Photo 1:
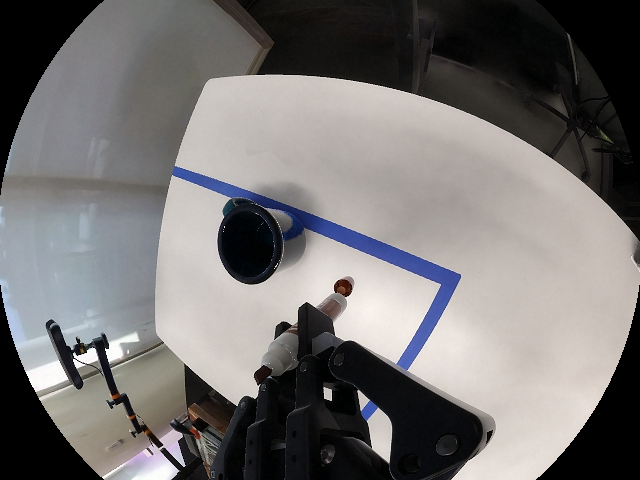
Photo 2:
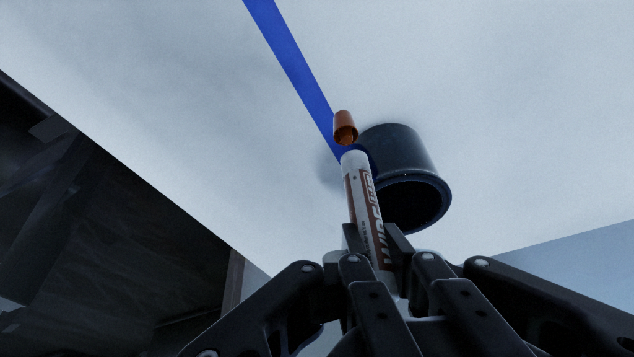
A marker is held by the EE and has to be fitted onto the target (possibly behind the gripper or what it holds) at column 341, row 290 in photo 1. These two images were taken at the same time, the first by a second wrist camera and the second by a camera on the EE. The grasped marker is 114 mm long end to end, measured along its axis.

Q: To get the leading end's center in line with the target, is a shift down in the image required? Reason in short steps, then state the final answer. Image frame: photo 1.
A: Leading end at (336, 302), target at (341, 290)
Gap along the axis ≈ 25.4 mm
Pushed straight on, it lands at (343, 294)
Its miss has a component of 4.0 px down in the image
Scale that way ≈ 1.01 px/mm
Offset = 4.0 / 1.01 = 4.0 mm
So: no
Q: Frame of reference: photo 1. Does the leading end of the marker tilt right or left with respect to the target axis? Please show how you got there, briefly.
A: Leading end at (336, 302)
50 mm back along its center line: (314, 325)
If it were straight, that would be at (316, 327)
The difference has a component of 2.5 px left
At about 1.51 px/mm, that's 2.5 / 1.51 = 1.7 mm
Its rear end leans asin(1.7 / 50) = 2° that way, so its leading end points right
So: right
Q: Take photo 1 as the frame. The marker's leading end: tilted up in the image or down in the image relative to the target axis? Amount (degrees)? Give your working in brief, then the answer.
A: Leading end at (336, 302)
50 mm back along its center line: (314, 325)
If it were straight, that would be at (316, 327)
The difference has a component of 1.9 px up in the image
At about 1.39 px/mm, that's 1.9 / 1.39 = 1.4 mm
Its rear end leans asin(1.4 / 50) = 2° that way, so its leading end points down in the image
So: down, 2 degrees
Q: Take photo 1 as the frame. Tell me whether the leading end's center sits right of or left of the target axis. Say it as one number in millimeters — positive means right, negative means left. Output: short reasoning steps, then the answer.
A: Leading end at (336, 302), target at (341, 290)
Gap along the axis ≈ 25.4 mm
Pushed straight on, it lands at (343, 294)
Its miss has a component of 2.2 px right
Scale that way ≈ 1.04 px/mm
Offset = 2.2 / 1.04 = 2.1 mm
So: 2.1
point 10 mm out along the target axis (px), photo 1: (339, 293)
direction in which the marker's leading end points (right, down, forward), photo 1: [0.35, -0.03, 0.93]
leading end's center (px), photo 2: (353, 159)
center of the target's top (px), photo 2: (346, 140)
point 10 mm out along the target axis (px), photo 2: (348, 149)
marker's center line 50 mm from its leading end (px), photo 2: (366, 223)
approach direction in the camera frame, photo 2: [-0.05, -0.71, 0.70]
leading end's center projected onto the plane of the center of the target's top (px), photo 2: (349, 135)
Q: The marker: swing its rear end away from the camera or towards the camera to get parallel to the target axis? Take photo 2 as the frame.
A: towards
